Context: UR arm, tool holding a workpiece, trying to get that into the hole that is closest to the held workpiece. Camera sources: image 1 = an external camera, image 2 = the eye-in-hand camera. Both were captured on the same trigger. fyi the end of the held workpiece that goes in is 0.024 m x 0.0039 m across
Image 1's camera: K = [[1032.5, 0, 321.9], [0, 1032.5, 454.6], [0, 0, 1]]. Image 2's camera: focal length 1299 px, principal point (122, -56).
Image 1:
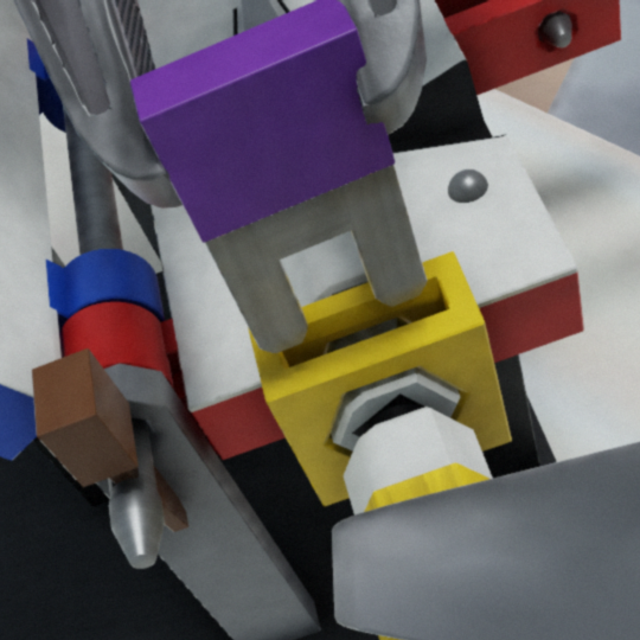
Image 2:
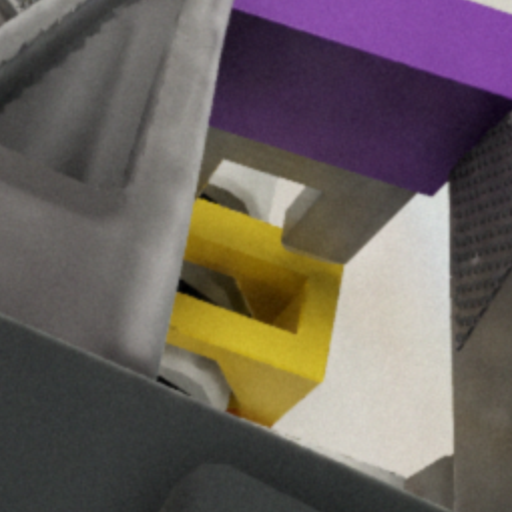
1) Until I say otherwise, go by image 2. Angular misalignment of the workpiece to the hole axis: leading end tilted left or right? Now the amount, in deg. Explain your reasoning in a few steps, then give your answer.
Leading end at (228, 224)
30 mm back along its center line: (328, 88)
If it were straight, that would be at (329, 83)
The difference has a component of 1.3 px left
At about 11.38 px/mm, that's 1.3 / 11.38 = 0.1 mm
Its rear end leans asin(0.1 / 30) = 0° that way
Answer: 0°

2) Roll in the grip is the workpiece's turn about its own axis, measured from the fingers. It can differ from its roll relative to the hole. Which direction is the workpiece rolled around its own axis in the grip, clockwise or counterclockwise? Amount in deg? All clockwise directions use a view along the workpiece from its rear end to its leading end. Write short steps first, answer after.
Across its leading end, its midline runs from (123, 190) to (331, 257)
Square in the fingers, that would run from (127, 179) to (329, 268)
So it's rolled about 7° counterclockwise
Answer: counterclockwise, 7°

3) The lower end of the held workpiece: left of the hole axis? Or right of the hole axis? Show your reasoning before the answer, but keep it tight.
Leading end at (228, 224), hole at (191, 265)
Gap along the axis ≈ 5.0 mm
Pushed straight in, it lands at (214, 242)
Its miss has a component of 24.1 px right
Scale that way ≈ 9.27 px/mm
Offset = 24.1 / 9.27 = 2.6 mm
Answer: right

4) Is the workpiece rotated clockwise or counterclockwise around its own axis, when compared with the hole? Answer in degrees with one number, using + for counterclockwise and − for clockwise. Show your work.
Across its leading end, its midline runs from (123, 190) to (331, 257)
Matched to the hole, that would run from (124, 186) to (331, 261)
So it's rolled about 2° counterclockwise
Answer: 2

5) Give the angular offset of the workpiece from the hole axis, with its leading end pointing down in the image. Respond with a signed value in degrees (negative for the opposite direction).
-1

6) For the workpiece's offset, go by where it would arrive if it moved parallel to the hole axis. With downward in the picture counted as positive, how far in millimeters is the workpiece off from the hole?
-2.7 mm

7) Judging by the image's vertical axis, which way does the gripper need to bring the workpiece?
Down
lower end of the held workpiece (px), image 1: (345, 320)
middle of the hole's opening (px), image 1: (360, 322)
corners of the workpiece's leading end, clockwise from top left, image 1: (266, 344), (419, 283), (425, 296), (271, 358)
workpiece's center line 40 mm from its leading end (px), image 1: (247, 74)
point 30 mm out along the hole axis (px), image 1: (299, 161)
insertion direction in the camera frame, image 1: [0.27, 0.53, 0.80]
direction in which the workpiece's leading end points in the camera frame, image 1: [0.28, 0.55, 0.79]
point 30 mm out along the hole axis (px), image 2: (282, 135)
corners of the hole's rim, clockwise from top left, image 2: (88, 198), (309, 277), (298, 334), (70, 252)
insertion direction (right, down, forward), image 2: [-0.22, 0.57, 0.79]
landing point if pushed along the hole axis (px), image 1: (354, 343)
